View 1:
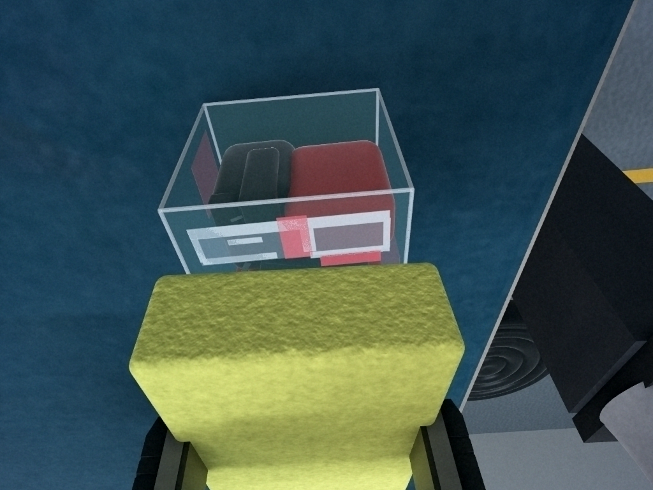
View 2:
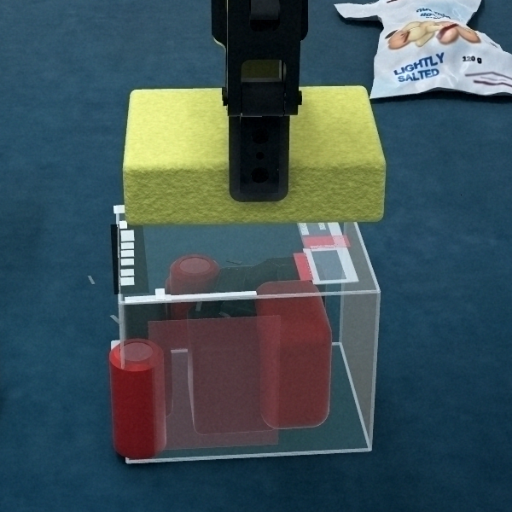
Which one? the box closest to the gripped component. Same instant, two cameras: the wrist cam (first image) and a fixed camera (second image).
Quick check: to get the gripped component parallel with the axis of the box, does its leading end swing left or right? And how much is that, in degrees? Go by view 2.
0°
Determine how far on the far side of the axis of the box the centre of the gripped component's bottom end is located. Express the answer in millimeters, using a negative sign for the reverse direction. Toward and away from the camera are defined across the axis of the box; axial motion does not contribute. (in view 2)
-0.9
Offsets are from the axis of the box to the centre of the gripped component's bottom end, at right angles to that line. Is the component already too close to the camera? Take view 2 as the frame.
Yes
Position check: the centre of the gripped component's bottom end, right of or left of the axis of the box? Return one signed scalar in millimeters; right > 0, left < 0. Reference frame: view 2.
5.3
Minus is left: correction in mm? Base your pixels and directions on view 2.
-5.3 mm
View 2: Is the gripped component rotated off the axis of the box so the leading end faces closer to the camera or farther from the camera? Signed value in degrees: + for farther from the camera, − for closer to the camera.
1
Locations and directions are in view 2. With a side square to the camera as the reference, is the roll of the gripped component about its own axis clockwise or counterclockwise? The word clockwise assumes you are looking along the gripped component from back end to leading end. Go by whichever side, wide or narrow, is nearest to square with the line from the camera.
counterclockwise
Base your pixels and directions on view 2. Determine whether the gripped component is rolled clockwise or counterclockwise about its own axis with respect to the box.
clockwise
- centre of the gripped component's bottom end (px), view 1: [306, 365]
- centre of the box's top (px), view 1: [303, 305]
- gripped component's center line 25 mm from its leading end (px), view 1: [308, 444]
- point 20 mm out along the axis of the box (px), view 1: [303, 350]
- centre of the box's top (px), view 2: [237, 244]
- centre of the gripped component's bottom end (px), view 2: [251, 182]
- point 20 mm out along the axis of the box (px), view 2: [237, 201]
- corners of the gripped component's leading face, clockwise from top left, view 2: [133, 145], [363, 141], [382, 224], [126, 227]
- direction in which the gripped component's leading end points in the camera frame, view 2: [0.02, 0.88, 0.48]
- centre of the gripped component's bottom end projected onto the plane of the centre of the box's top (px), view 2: [250, 245]
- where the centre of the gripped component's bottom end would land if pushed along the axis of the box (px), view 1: [305, 297]
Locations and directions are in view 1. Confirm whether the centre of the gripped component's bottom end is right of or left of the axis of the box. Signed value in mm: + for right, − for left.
0.9
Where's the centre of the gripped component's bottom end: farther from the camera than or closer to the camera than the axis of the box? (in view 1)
closer
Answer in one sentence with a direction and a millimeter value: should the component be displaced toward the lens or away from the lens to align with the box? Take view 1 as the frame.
It should be displaced 5.3 mm away from the lens.
